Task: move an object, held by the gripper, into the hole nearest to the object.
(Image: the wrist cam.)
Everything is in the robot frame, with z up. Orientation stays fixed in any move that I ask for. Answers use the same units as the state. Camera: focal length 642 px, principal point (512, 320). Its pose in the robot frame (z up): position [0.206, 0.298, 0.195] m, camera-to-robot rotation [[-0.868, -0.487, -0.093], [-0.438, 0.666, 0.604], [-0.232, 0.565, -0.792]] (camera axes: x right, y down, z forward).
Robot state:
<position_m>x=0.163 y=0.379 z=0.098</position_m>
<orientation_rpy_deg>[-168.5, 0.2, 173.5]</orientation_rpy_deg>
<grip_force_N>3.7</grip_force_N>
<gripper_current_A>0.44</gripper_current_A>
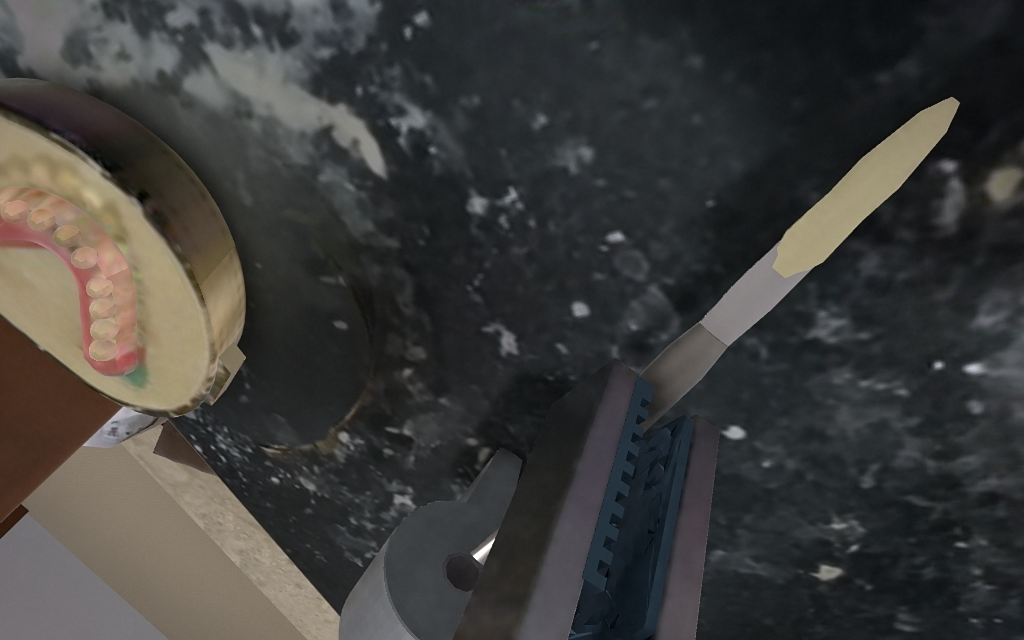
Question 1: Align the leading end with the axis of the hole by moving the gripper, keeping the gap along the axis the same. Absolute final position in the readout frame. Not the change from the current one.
x=0.160 y=0.379 z=0.089

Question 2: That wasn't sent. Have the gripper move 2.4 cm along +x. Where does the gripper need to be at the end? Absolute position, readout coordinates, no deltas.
x=0.187 y=0.379 z=0.098
